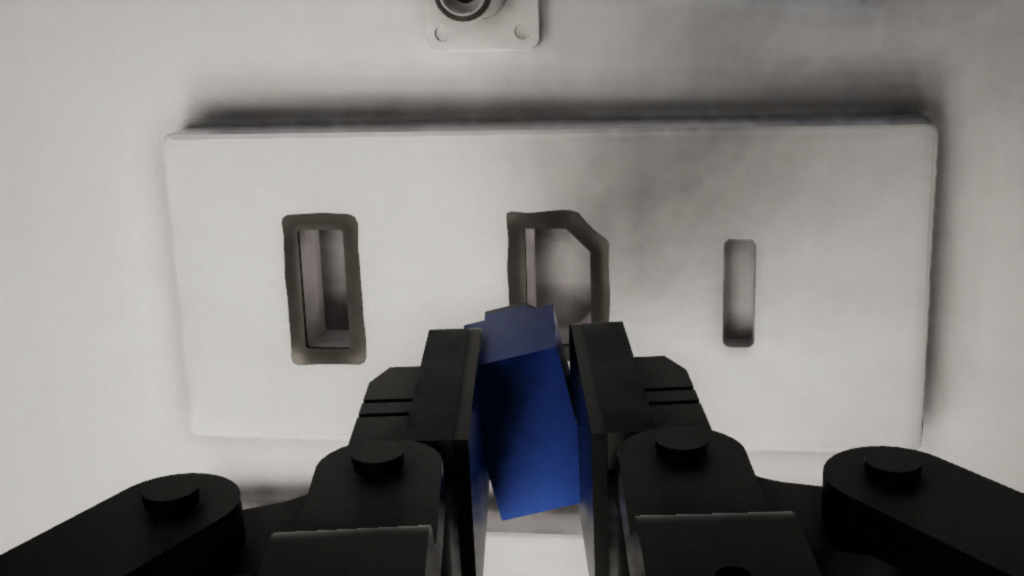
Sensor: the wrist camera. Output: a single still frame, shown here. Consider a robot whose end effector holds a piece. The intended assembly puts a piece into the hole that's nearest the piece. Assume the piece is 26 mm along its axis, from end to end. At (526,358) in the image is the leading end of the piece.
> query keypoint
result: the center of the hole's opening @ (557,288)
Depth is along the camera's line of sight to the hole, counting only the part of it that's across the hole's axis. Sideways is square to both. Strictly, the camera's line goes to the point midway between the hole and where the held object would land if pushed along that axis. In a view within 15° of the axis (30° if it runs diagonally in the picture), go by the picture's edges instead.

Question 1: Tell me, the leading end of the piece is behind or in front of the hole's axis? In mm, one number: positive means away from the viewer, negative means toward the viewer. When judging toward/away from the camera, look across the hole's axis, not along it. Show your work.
Leading end at (526,358), hole at (557,288)
Gap along the axis ≈ 15.8 mm
Pushed straight in, it lands at (540,327)
Its miss has a component of 42.7 px away from the viewer
Scale that way ≈ 6.24 px/mm
Offset = 42.7 / 6.24 = 6.8 mm
So: +6.8

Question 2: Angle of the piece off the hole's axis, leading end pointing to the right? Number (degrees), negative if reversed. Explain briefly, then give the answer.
Leading end at (526,358)
20 mm back along its center line: (528,415)
If it were straight, that would be at (504,405)
The difference has a component of 25.3 px to the right
At about 7.94 px/mm, that's 25.3 / 7.94 = 3.2 mm
Its tail end leans asin(3.2 / 20) = 9° that way, so its leading end points to the left
So: -9
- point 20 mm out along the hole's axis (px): (541,324)
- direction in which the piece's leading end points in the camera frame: [0.00, -0.30, 0.95]
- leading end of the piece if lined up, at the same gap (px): (545,315)
